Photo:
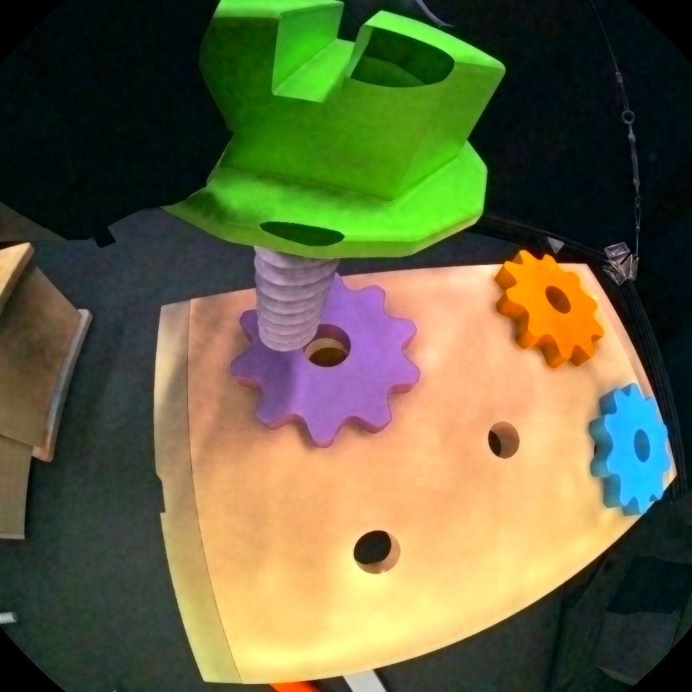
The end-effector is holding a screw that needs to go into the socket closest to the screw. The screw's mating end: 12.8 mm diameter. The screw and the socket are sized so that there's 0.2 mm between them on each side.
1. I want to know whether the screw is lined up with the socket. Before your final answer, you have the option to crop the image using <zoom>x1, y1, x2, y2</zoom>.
<zoom>100, 90, 500, 490</zoom>
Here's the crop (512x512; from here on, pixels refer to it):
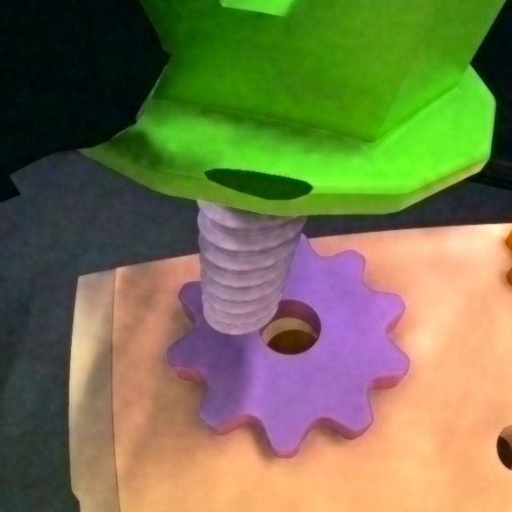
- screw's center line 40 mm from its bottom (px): (261, 114)
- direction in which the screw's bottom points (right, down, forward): [-0.22, 0.39, 0.90]
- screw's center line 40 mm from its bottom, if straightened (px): (203, 94)
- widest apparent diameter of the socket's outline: 62 px
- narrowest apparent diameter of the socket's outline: 54 px
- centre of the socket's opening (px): (290, 325)
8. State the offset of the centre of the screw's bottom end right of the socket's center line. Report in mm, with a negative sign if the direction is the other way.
-10.1
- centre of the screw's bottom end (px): (236, 309)
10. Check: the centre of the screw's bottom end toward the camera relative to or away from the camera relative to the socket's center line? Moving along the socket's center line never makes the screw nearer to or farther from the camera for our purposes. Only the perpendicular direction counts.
toward
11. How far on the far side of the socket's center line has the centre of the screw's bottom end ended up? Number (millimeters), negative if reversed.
-4.9
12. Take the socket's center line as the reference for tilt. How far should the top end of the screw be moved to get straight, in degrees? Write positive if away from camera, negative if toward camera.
+5°
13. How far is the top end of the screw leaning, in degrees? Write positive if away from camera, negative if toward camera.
-5°
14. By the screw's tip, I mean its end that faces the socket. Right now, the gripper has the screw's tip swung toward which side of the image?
Left
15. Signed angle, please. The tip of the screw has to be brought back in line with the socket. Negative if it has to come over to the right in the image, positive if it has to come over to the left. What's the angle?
-8°
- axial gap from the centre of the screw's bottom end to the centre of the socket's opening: 16.4 mm
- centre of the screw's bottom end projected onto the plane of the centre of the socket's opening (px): (243, 349)
